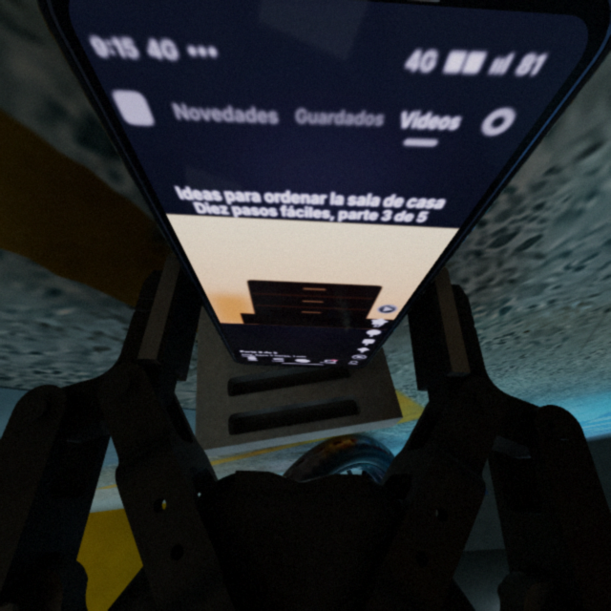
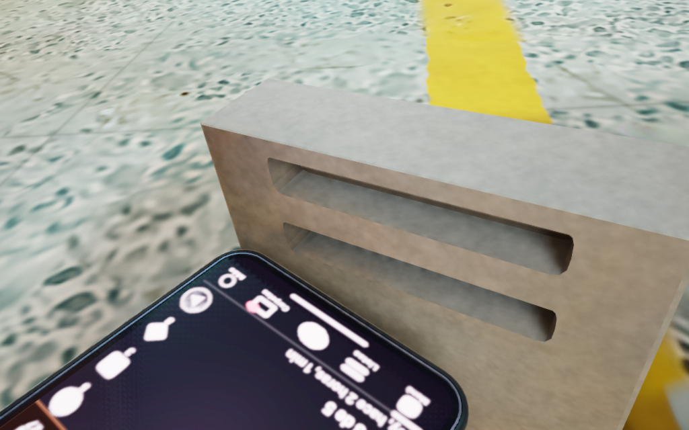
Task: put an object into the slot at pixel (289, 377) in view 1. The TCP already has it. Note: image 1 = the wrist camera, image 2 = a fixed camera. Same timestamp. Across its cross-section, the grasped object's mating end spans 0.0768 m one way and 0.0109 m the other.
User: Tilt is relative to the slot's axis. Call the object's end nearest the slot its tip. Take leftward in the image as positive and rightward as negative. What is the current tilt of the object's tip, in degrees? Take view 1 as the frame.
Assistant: 5°

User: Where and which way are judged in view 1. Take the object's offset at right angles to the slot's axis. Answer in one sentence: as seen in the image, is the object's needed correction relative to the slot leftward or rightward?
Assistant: Its needed correction is leftward.

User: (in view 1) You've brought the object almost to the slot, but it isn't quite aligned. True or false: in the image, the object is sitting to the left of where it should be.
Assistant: False

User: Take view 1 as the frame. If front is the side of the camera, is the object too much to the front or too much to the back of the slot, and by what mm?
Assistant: Too much to the back, 4 mm.

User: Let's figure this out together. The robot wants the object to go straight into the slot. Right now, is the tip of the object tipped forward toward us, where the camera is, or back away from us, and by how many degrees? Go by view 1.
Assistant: Back away from us, 5 degrees.

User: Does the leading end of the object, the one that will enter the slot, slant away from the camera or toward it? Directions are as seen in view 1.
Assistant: away

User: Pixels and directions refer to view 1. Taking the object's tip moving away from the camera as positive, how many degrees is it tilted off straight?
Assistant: 5°

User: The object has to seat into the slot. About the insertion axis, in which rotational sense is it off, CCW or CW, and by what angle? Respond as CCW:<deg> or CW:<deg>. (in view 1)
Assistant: CW:10

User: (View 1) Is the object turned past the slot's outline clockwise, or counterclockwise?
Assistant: clockwise

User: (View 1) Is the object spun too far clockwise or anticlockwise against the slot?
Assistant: clockwise
